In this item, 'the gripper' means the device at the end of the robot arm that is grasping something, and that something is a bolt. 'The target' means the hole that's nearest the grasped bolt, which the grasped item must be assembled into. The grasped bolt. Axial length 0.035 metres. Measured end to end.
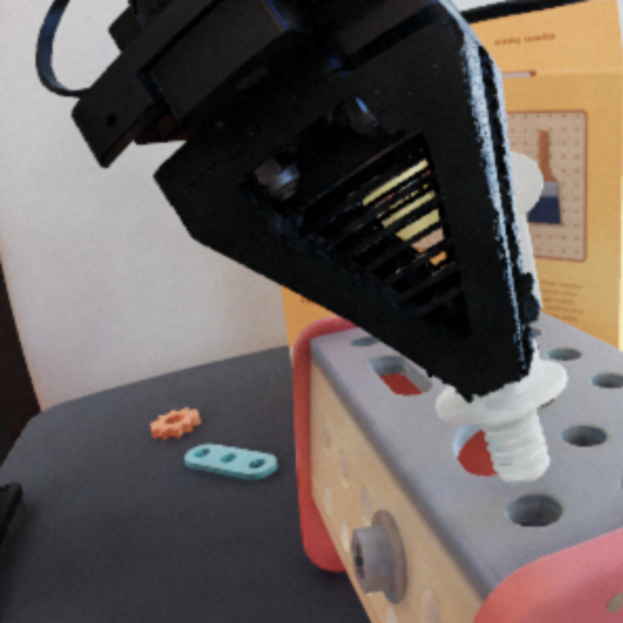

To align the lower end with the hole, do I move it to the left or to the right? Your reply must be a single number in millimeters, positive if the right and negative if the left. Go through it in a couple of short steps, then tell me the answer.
Lower end at x=525, y=472, hole at x=534, y=510
Gap along the axis ≈ 10.4 mm
Pushed straight in, it lands at x=525, y=505
Its miss has a component of 8.5 px to the left
Scale that way ≈ 3.62 px/mm
Offset = 8.5 / 3.62 = 2.3 mm
So: 2.3
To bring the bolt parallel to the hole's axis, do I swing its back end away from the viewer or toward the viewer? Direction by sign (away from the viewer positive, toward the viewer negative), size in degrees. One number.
-2
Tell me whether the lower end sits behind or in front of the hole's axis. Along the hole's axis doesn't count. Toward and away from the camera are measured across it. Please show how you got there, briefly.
Lower end at x=525, y=472, hole at x=534, y=510
Gap along the axis ≈ 10.4 mm
Pushed straight in, it lands at x=525, y=505
Its miss has a component of 5.0 px away from the viewer
Scale that way ≈ 2.02 px/mm
Offset = 5.0 / 2.02 = 2.5 mm
So: Behind
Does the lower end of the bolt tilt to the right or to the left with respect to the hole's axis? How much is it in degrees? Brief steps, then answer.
Lower end at x=525, y=472
20 mm back along its center line: x=506, y=405
If it were straight, that would be at x=525, y=404
The difference has a component of 19.0 px to the left
At about 3.94 px/mm, that's 19.0 / 3.94 = 4.8 mm
Its back end leans asin(4.8 / 20) = 14° that way, so its lower end points to the right
So: Right, 14°
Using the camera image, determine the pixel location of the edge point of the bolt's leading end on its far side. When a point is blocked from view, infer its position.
x=525, y=461
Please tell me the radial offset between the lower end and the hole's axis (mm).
3.4 mm
